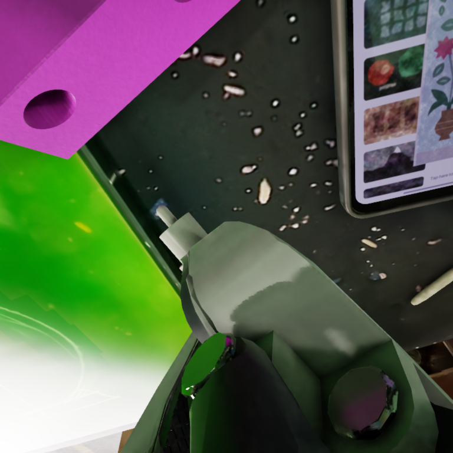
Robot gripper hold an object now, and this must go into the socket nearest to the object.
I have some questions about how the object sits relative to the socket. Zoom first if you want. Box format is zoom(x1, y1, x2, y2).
zoom(0, 30, 250, 280)
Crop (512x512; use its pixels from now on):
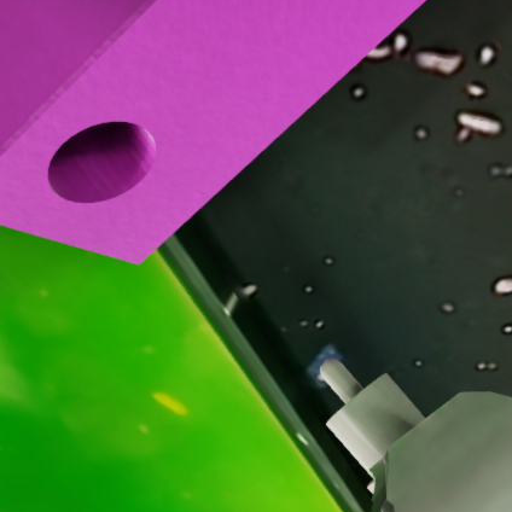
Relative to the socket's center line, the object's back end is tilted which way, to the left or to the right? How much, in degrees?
5 degrees right
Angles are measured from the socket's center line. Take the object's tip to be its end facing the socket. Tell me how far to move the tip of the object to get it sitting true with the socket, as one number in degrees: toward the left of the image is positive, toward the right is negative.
-5°
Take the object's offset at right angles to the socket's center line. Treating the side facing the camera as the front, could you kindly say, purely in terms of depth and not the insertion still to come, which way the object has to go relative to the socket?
Toward the front
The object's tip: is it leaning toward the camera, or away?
toward
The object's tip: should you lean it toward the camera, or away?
away
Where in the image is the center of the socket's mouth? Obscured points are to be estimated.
[104, 164]
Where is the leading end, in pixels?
[324, 361]
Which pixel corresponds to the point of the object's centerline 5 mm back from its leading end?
[350, 392]
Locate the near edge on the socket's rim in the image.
[77, 132]
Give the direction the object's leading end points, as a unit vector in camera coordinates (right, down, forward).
[-0.65, -0.76, -0.04]
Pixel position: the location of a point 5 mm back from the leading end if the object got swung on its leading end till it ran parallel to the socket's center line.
[347, 393]
